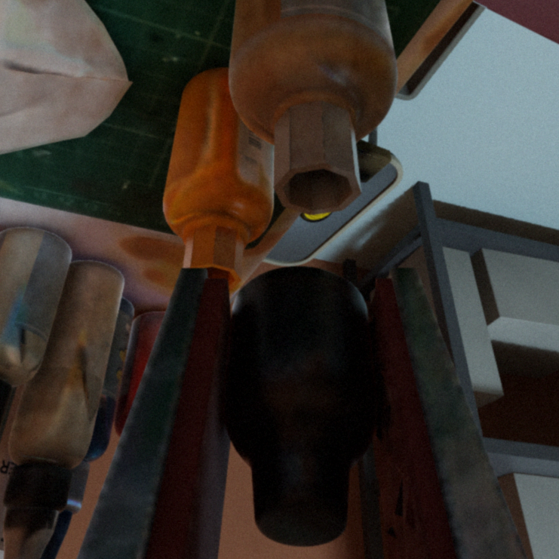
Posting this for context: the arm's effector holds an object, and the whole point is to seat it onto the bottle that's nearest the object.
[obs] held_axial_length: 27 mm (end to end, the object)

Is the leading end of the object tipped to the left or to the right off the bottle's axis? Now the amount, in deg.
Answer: 0.4 degrees right
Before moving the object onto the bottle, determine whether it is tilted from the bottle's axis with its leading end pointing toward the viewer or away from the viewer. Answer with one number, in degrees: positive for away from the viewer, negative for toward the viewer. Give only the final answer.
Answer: +15.4
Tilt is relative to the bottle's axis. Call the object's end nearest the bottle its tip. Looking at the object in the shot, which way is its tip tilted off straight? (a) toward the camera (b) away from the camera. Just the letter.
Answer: b
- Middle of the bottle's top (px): (317, 190)
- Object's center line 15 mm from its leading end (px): (299, 413)
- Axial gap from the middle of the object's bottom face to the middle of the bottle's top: 21 mm
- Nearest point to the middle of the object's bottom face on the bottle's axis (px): (323, 311)
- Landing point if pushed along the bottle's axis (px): (297, 191)
